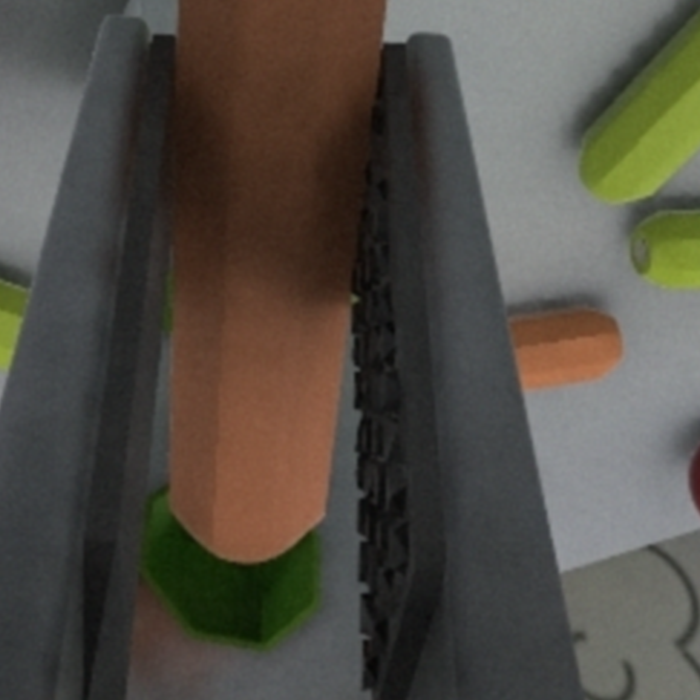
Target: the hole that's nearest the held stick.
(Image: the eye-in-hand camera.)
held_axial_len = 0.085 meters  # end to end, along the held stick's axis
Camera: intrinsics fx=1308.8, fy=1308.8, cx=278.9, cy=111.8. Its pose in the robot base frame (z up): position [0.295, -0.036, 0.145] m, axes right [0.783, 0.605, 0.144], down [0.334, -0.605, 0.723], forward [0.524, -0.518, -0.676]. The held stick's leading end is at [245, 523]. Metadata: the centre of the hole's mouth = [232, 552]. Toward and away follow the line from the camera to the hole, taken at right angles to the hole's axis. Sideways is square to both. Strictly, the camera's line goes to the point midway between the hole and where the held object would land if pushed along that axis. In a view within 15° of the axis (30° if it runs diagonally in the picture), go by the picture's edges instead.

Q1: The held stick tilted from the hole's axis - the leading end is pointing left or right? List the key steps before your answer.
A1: Leading end at [245, 523]
50 mm back along its center line: [269, 176]
If it were straight, that would be at [436, 260]
The difference has a component of 185.8 px left
At about 10.97 px/mm, that's 185.8 / 10.97 = 16.9 mm
Its tail end leans asin(16.9 / 50) = 20° that way, so its leading end points right
=> right

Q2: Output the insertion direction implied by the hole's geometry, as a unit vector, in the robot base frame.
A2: [0.28, -0.96, 0.00]

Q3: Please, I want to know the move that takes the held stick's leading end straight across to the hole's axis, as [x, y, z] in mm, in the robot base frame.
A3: [-0.2, -0.1, 1.5]

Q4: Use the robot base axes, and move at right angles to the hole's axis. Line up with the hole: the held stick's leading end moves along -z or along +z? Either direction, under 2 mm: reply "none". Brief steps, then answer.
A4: Move right ≈ 0.8 mm, along [0.73, 0.21, 0.65]
Move farther from the camera ≈ -1.3 mm, along [0.62, 0.18, -0.76]
z: 0.8 × 0.65 + -1.3 × -0.76 = 1.5 mm
=> none

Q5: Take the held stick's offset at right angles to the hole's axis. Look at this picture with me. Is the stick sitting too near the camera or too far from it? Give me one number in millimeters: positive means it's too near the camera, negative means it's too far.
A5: -1.3 mm

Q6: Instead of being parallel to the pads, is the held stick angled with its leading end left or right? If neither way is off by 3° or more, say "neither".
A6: neither

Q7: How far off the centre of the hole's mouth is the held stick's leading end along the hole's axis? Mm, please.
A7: 4.1 mm

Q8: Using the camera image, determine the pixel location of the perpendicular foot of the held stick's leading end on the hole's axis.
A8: [245, 535]

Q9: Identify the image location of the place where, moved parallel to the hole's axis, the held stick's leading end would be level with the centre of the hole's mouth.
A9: [232, 539]

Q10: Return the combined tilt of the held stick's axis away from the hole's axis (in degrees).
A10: 20
